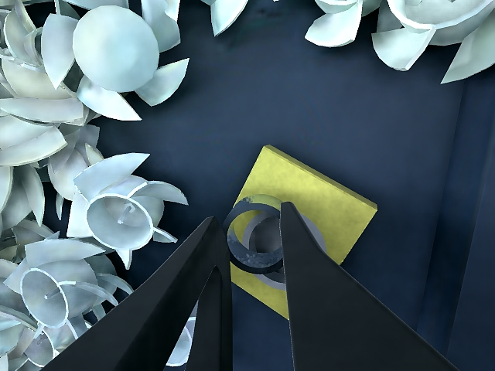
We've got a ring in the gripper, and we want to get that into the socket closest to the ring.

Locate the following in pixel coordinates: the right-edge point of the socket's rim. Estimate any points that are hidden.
[318, 254]
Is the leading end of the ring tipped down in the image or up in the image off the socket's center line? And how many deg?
up, 2°
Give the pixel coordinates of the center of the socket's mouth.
[282, 250]
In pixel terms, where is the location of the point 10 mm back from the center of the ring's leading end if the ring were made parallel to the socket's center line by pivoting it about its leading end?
[251, 236]
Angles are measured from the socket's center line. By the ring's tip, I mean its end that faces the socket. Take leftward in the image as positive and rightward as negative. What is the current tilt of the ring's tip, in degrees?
11°
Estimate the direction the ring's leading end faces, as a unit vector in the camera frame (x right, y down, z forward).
[0.15, -0.22, 0.96]
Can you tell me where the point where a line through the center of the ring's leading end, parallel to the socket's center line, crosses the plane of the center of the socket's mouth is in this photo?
[265, 223]
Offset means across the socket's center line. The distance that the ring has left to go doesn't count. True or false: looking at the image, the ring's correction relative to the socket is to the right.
True
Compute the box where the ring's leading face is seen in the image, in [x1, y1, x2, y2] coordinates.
[227, 193, 296, 258]
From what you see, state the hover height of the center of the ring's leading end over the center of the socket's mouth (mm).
4.3 mm
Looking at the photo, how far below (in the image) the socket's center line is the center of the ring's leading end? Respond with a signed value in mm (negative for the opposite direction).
-9.1
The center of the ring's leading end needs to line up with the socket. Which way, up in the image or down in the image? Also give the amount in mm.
down, 9.1 mm
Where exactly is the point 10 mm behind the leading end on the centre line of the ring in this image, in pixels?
[257, 238]
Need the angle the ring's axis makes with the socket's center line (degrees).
11°
